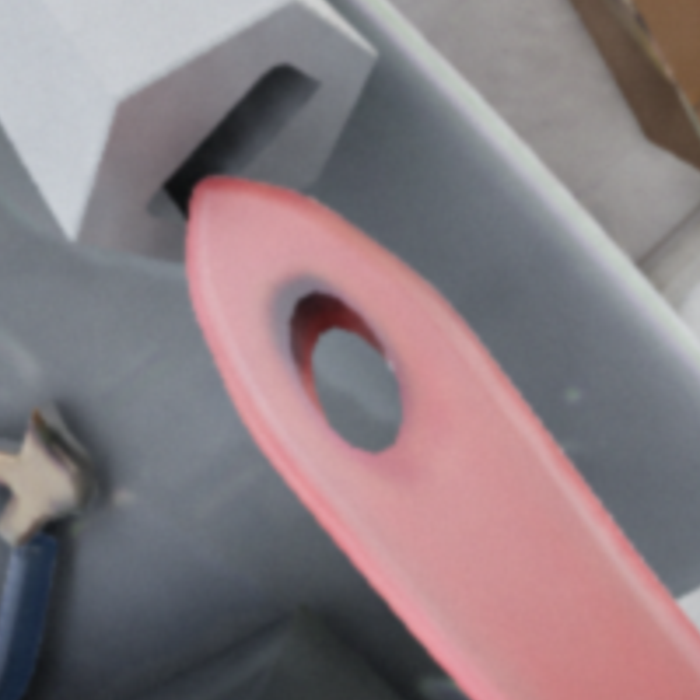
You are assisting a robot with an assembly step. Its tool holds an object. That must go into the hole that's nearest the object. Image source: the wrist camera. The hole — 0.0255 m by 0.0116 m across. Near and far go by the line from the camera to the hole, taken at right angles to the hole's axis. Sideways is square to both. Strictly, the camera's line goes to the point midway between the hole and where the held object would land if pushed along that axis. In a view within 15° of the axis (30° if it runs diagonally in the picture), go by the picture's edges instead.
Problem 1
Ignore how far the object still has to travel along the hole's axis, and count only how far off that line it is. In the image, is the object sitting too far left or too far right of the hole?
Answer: Left

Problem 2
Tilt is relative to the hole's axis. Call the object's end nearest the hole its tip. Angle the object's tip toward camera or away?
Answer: toward

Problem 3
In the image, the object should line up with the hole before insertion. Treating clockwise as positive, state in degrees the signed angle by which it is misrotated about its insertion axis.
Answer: +23°

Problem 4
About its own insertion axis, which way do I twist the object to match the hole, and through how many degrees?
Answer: Counterclockwise, through 23 degrees.
